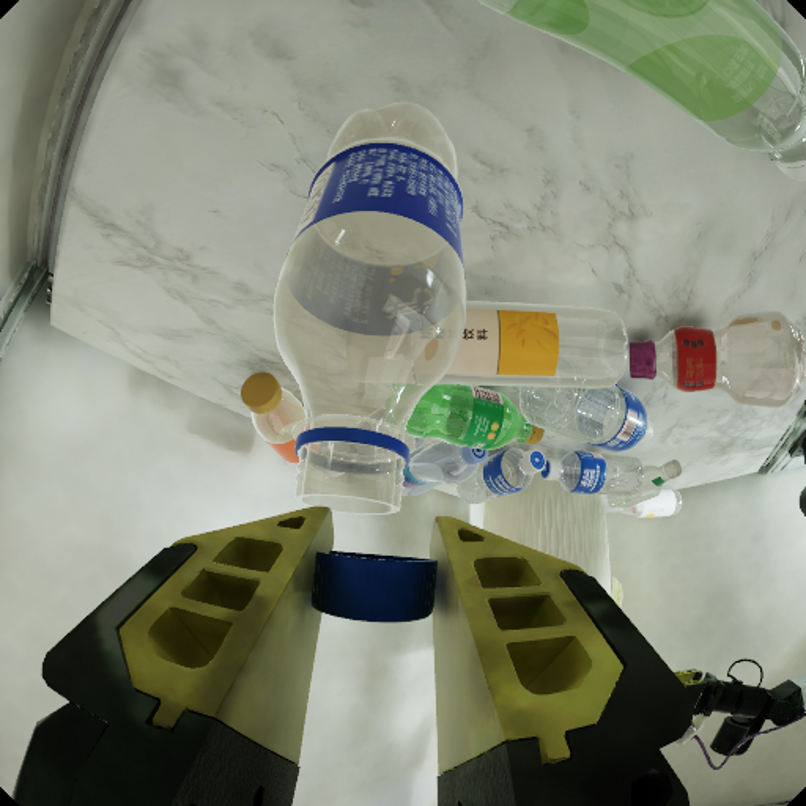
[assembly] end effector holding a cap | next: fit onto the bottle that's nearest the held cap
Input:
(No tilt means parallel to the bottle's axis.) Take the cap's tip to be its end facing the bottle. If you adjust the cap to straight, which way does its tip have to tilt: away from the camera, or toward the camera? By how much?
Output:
Away from the camera, 4 degrees

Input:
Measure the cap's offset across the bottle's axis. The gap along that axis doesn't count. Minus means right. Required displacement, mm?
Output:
7.3 mm

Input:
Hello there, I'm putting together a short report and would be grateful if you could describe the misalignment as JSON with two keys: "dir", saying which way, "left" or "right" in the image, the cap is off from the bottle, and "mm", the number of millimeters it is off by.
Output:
{"dir": "right", "mm": 7.3}

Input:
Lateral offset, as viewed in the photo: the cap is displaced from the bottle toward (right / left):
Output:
Right
